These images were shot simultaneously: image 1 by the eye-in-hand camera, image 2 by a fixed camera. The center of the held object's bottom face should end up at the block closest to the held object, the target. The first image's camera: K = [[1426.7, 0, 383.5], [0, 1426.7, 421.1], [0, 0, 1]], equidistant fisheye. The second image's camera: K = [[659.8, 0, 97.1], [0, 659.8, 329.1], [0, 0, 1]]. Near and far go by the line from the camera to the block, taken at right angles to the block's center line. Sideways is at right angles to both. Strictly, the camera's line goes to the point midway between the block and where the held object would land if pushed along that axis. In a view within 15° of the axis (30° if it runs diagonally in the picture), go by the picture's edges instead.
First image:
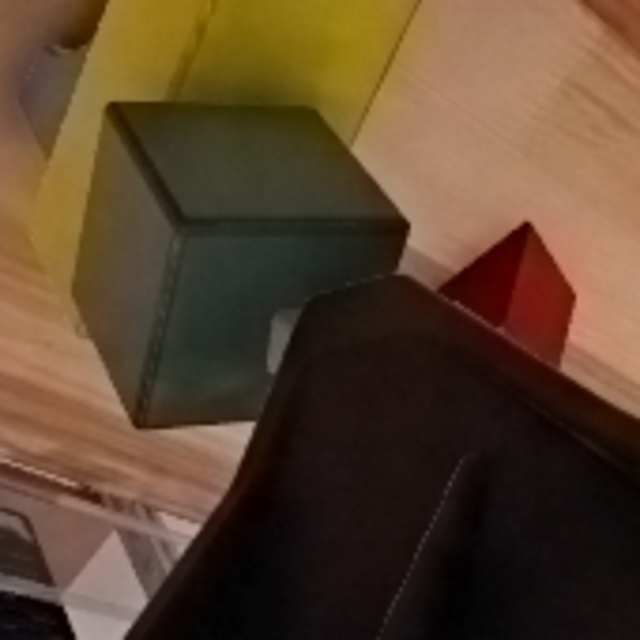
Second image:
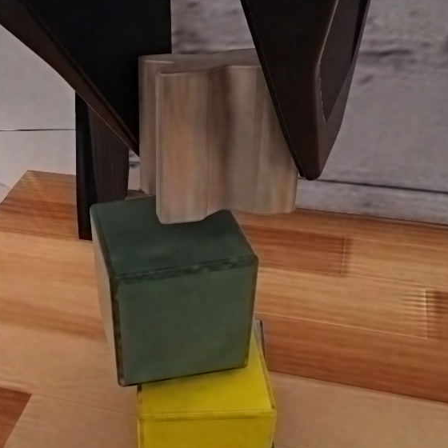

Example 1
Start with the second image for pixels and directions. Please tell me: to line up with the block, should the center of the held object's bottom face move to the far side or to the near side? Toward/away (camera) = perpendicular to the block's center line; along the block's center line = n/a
Far side
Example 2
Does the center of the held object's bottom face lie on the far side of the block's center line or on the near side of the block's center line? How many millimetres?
2.1 mm to the near side
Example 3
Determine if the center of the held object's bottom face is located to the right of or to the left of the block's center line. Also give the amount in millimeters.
8.4 mm right
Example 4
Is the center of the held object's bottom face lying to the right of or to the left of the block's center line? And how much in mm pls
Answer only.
8.4 mm right
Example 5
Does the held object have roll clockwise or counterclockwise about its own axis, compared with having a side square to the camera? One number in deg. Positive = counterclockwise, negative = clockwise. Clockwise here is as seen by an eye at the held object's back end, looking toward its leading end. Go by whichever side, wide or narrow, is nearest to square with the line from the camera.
16
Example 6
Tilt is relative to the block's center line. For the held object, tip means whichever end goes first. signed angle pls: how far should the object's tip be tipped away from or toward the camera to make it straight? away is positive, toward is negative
+13°
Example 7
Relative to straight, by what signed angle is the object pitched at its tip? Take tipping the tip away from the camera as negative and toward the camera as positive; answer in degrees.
+13°
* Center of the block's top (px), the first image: (273, 330)
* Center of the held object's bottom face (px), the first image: (350, 399)
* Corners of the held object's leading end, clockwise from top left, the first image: (270, 308), (458, 299), (420, 479), (239, 501)
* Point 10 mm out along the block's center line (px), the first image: (307, 383)
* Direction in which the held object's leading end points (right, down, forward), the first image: [-0.51, -0.44, 0.74]
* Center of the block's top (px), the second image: (169, 227)
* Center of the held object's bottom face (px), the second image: (212, 198)
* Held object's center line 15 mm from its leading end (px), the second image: (215, 118)
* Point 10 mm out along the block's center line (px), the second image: (169, 184)
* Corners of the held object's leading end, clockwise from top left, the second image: (137, 186), (255, 176), (299, 213), (161, 225)
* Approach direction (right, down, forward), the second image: [0.07, 0.75, 0.66]
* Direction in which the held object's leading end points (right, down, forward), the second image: [0.05, 0.87, 0.49]
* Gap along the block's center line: 8.1 mm
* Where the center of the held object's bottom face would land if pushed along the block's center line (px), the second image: (210, 234)
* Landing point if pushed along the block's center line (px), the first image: (322, 357)
